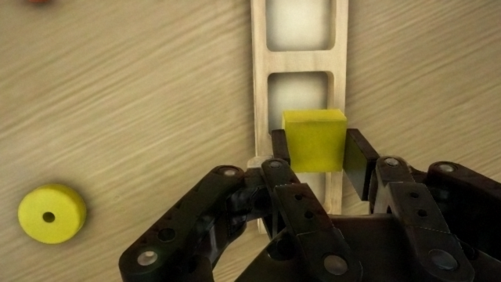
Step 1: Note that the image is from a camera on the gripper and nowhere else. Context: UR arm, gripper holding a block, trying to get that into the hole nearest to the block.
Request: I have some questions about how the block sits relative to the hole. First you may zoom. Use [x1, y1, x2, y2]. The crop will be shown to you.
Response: [190, 60, 390, 260]
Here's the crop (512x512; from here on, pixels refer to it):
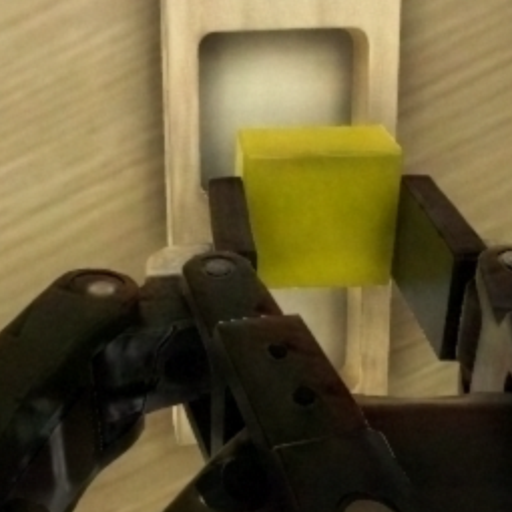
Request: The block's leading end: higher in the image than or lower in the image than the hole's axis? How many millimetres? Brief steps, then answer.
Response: Leading end at x=306, y=191, hole at x=283, y=116
Gap along the axis ≈ 10.8 mm
Pushed straight in, it lands at x=294, y=182
Its miss has a component of 66.8 px down in the image
Scale that way ≈ 4.24 px/mm
Offset = 66.8 / 4.24 = 15.8 mm
Final answer: 15.8 mm lower
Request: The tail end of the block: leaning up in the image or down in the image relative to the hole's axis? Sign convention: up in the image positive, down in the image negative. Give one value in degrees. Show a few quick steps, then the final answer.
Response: Leading end at x=306, y=191
10 mm back along its center line: x=314, y=210
If it were straight, that would be at x=318, y=201
The difference has a component of 9.0 px down in the image
At about 4.62 px/mm, that's 9.0 / 4.62 = 1.9 mm
Its tail end leans asin(1.9 / 10) = 11° that way, so its leading end points up in the image
Final answer: -11
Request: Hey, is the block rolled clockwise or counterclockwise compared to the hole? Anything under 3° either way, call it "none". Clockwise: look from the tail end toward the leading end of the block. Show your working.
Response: Across its leading end, its midline runs from x=234, y=193 to x=377, y=190
Matched to the hole, that would run from x=234, y=193 to x=377, y=190
So it's rolled about 0°
Final answer: none
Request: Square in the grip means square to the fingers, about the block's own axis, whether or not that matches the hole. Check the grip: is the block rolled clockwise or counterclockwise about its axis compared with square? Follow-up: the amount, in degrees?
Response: 0°
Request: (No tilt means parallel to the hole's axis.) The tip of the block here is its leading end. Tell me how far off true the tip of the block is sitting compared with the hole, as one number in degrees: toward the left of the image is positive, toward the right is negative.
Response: -4°
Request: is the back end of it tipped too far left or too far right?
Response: left
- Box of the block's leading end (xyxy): [233, 123, 383, 255]
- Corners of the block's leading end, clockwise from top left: x=235, y=127, x=383, y=123, x=371, y=252, x=233, y=255
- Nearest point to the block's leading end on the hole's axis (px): x=295, y=121
